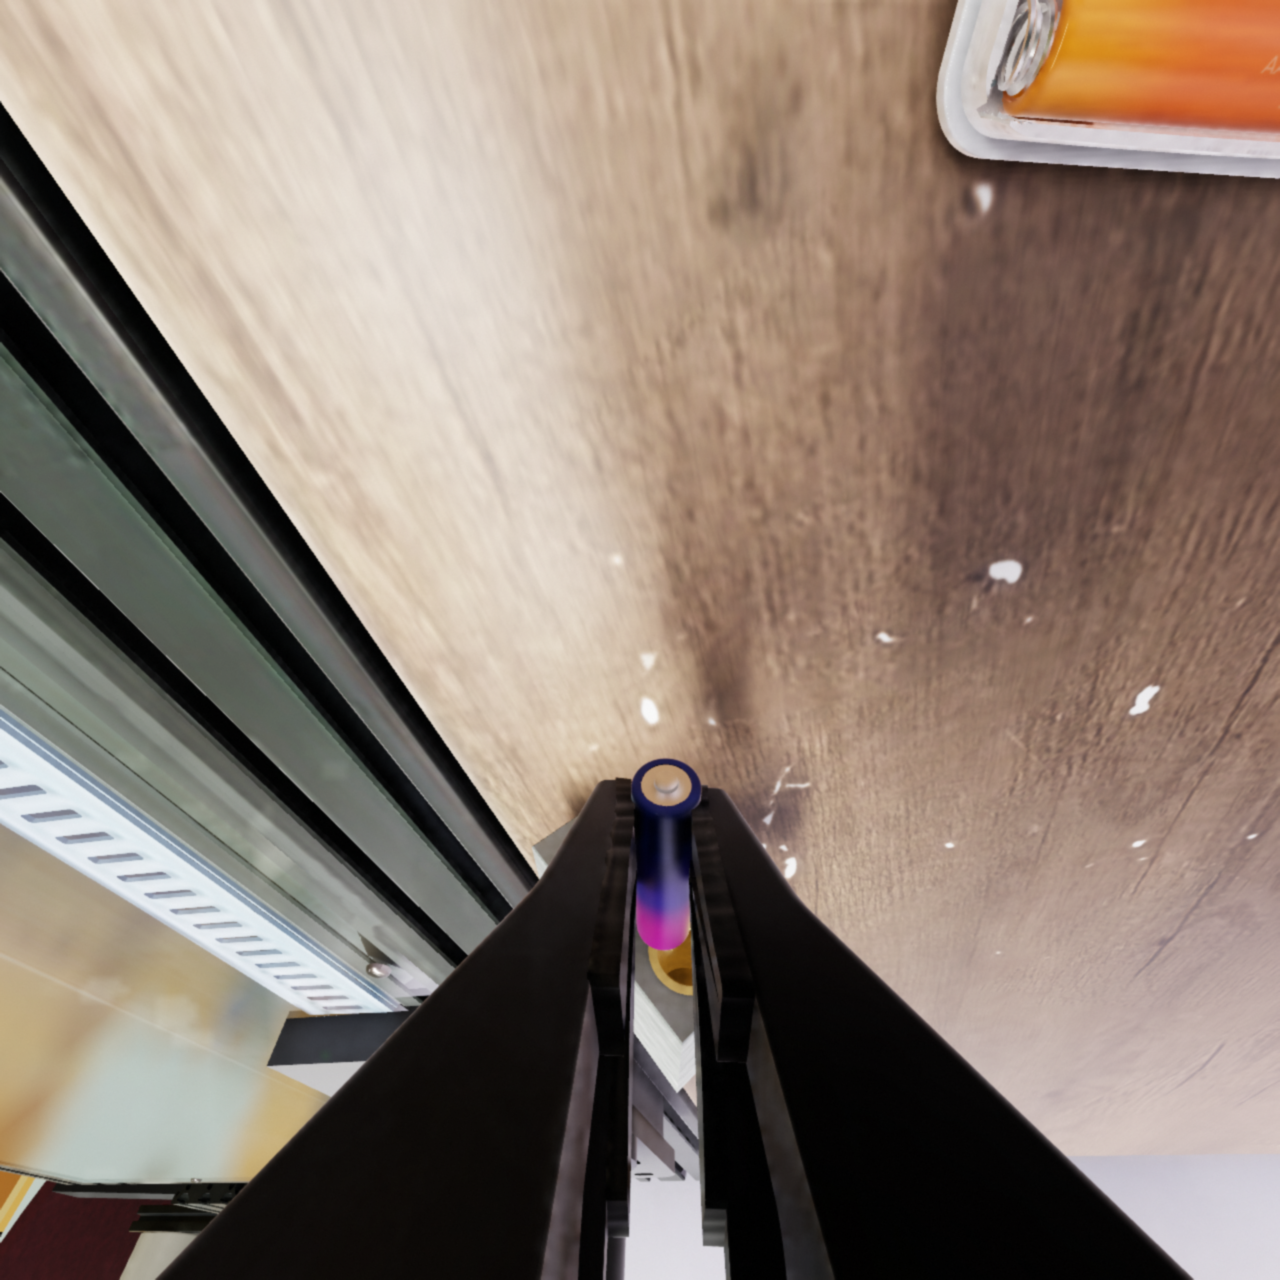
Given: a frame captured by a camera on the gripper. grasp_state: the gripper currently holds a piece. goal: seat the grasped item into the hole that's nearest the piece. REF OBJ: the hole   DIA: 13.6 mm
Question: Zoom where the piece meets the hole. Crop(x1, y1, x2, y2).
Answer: crop(560, 830, 800, 1070)
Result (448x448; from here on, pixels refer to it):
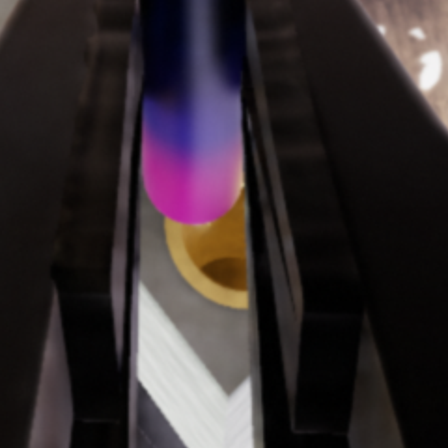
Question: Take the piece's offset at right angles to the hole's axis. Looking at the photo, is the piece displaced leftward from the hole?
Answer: Yes
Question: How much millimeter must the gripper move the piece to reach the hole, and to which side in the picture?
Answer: 5.5 mm to the right
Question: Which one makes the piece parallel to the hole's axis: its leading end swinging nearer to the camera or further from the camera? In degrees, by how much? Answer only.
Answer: 1° further
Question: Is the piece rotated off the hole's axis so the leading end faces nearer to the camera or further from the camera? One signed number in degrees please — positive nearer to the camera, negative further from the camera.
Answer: 1
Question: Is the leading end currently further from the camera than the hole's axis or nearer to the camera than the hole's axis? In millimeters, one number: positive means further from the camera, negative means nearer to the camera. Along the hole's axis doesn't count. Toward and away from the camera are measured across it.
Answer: -0.7
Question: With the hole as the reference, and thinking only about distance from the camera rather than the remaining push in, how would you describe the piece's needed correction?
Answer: Further from the camera
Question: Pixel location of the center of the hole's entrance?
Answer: (242,223)
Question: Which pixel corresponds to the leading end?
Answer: (192,176)
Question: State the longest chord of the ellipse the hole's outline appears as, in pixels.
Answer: 132
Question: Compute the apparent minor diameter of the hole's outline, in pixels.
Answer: 122
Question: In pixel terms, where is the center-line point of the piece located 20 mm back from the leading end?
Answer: (195,73)
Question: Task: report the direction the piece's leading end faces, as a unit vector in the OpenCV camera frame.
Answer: [0.02, 0.77, 0.64]
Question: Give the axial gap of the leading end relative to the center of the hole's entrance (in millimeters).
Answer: 11.5
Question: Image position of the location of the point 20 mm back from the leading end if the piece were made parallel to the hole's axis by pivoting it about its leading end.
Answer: (195,76)
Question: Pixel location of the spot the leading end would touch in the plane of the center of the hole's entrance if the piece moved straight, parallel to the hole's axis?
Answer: (191,224)
